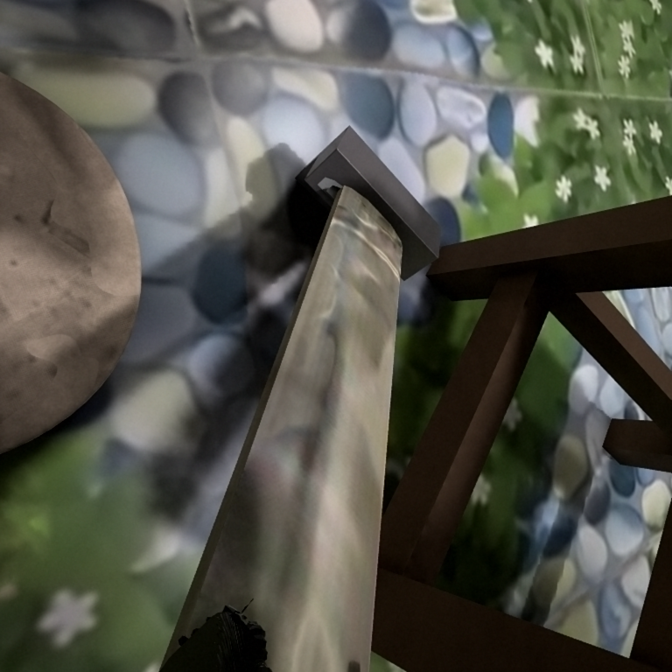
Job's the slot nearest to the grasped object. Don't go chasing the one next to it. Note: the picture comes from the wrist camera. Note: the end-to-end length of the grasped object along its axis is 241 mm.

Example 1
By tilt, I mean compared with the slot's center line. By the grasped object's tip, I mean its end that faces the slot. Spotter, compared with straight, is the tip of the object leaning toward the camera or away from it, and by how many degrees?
Away from the camera, 5°

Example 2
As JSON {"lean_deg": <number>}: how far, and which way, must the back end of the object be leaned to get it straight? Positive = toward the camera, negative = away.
{"lean_deg": -5}

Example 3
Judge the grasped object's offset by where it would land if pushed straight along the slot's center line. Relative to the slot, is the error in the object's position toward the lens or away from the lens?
Toward the lens

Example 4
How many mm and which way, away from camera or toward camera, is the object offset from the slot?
5.4 mm toward the camera.

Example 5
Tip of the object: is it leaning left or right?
Left.

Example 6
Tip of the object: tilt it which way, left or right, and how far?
2° to the right

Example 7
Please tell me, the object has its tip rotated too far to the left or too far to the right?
Too far to the left.

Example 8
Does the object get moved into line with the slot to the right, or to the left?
left

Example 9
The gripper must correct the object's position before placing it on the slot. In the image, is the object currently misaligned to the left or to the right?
To the right
